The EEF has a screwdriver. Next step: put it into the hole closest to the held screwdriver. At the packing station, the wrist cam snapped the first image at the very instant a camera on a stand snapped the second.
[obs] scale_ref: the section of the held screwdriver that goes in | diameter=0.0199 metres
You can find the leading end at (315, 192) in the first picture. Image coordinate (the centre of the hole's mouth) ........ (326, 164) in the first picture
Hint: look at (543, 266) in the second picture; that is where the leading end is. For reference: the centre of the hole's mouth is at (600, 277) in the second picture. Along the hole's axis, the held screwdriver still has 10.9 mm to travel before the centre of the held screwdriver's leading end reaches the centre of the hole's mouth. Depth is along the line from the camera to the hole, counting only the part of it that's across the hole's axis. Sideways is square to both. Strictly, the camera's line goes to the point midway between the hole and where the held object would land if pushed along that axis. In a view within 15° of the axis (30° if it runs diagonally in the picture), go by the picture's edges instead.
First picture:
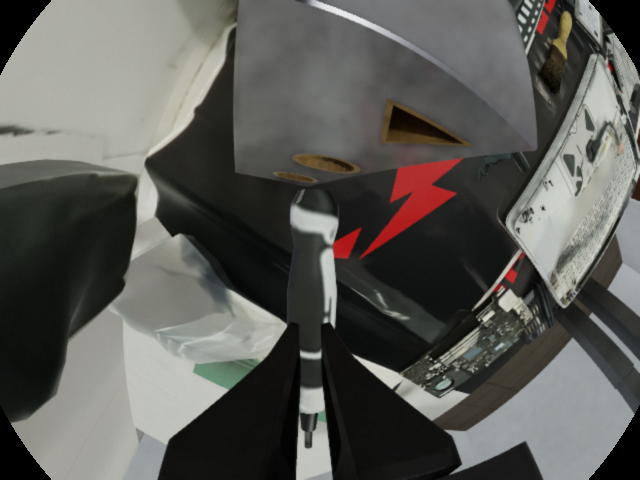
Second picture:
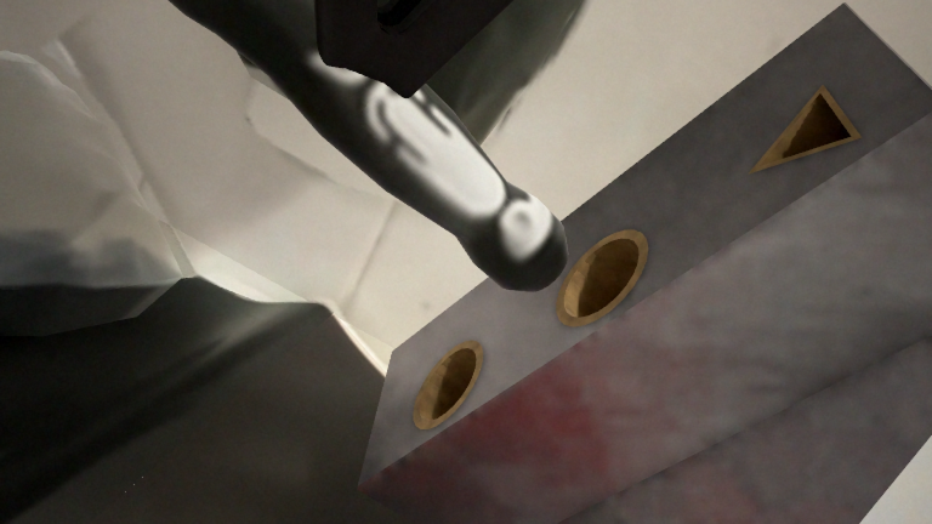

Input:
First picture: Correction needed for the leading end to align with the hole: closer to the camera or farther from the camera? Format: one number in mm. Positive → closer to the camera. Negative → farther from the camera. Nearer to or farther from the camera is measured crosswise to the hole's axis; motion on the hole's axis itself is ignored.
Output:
+7
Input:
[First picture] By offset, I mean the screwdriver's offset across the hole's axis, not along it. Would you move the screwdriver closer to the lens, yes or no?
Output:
Yes
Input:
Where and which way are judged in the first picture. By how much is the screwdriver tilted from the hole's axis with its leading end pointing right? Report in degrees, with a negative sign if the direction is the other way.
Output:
-9
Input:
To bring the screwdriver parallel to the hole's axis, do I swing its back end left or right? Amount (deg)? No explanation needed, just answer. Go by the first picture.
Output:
9 degrees left
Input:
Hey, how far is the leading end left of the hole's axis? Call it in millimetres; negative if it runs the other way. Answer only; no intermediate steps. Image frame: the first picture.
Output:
+2
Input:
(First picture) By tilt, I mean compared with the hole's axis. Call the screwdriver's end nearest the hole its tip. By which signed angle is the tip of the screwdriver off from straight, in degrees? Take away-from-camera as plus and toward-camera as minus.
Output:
+4°
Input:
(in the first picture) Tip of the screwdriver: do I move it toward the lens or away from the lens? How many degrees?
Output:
Toward the lens, 4°
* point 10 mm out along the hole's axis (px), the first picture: (321, 188)
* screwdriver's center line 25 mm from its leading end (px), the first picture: (313, 252)
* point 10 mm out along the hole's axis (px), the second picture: (570, 251)
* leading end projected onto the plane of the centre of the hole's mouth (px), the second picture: (575, 294)
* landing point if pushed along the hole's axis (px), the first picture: (320, 166)
